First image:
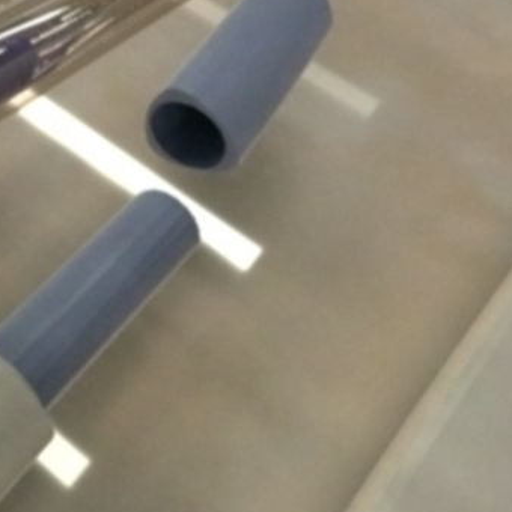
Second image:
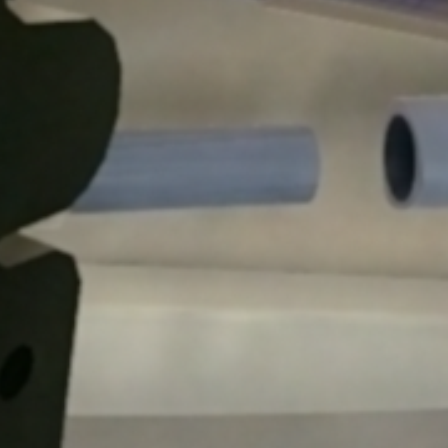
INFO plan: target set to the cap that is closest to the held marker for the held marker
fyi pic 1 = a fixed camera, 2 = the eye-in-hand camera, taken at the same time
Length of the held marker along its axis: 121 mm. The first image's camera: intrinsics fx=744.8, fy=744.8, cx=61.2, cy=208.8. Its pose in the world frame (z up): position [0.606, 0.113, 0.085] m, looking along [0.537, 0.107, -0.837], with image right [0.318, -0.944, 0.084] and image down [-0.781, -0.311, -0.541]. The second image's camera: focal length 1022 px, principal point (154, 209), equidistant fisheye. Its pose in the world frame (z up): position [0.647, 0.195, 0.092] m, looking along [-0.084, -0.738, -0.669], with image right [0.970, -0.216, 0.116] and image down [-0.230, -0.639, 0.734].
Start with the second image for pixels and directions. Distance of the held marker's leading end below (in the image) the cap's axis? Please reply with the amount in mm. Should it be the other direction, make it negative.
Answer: 0

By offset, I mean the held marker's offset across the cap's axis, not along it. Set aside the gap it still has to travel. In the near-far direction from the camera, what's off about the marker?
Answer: It's too far from the camera.

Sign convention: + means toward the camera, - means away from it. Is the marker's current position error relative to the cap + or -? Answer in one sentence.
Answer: The error is -.

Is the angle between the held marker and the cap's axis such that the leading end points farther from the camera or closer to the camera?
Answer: farther
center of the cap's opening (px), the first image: (187, 136)
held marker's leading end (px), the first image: (166, 221)
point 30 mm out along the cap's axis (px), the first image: (40, 322)
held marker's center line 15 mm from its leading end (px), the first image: (86, 303)
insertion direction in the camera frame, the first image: [0.57, -0.66, 0.49]
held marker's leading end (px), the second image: (304, 163)
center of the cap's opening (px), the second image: (399, 158)
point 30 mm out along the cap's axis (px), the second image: (130, 169)
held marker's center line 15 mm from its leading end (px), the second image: (177, 168)
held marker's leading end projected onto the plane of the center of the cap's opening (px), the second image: (384, 160)
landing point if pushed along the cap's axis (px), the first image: (206, 167)
